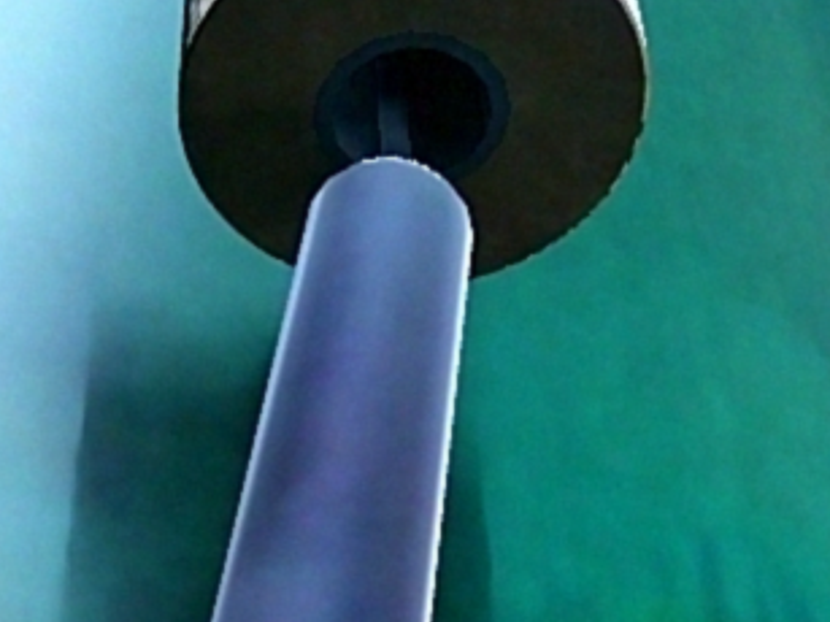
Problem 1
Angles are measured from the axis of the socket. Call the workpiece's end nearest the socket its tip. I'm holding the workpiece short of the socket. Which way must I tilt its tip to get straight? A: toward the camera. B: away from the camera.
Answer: A

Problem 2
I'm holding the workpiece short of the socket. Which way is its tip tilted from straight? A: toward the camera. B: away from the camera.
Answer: B

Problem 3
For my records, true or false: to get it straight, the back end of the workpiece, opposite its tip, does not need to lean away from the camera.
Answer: False

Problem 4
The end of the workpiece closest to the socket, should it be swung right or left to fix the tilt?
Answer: It should be swung left.

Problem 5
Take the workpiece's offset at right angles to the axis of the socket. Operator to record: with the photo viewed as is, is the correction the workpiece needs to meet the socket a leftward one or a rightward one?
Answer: Rightward

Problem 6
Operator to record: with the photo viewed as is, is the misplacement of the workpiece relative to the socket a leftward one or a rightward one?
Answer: Leftward
